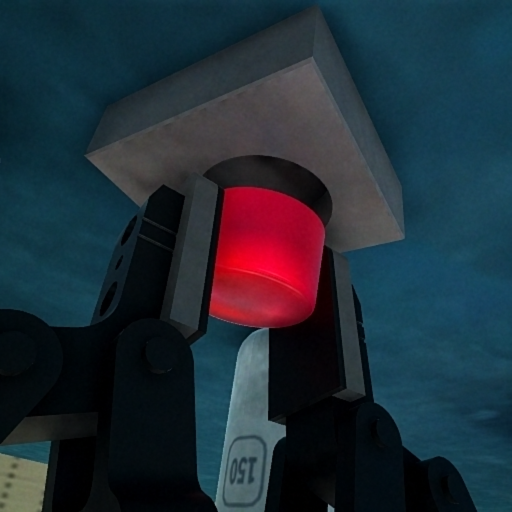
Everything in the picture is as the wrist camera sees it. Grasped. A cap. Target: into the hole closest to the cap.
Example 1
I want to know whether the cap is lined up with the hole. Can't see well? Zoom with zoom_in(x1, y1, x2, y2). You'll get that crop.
zoom_in(140, 70, 390, 320)
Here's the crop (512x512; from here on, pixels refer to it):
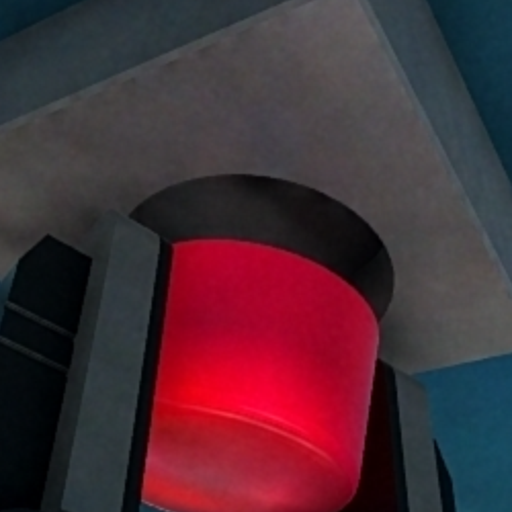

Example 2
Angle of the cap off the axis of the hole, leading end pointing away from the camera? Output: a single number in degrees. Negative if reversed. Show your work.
Leading end at [245, 323]
10 mm back along its center line: [229, 400]
If it were straight, that would be at [234, 396]
The difference has a component of 4.9 px farther from the camera
At about 5.14 px/mm, that's 4.9 / 5.14 = 1.0 mm
Its back end leans asin(1.0 / 10) = 6° that way, so its leading end points closer to the camera
Answer: -6

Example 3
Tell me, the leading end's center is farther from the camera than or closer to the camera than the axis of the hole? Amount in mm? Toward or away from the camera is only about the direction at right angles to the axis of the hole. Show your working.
Leading end at [245, 323], hole at [252, 279]
Gap along the axis ≈ 4.5 mm
Pushed straight in, it lands at [250, 293]
Its miss has a component of 13.6 px farther from the camera
Scale that way ≈ 5.66 px/mm
Offset = 13.6 / 5.66 = 2.4 mm
Answer: farther, 2.4 mm

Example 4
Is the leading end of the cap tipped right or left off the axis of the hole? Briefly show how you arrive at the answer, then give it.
Leading end at [245, 323]
10 mm back along its center line: [229, 400]
If it were straight, that would be at [234, 396]
The difference has a component of 5.0 px left
At about 9.31 px/mm, that's 5.0 / 9.31 = 0.5 mm
Its back end leans asin(0.5 / 10) = 3° that way, so its leading end points right
Answer: right

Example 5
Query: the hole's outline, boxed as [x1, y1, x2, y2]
[112, 174, 394, 363]

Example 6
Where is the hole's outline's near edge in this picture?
[267, 176]

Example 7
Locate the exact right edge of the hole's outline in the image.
[391, 300]

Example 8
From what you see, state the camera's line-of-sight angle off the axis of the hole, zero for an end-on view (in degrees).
50 deg

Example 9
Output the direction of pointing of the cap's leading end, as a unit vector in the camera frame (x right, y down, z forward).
[0.18, -0.86, 0.48]

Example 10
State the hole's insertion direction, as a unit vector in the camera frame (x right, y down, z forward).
[0.12, -0.81, 0.57]

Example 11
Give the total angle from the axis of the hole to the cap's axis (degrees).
6 deg
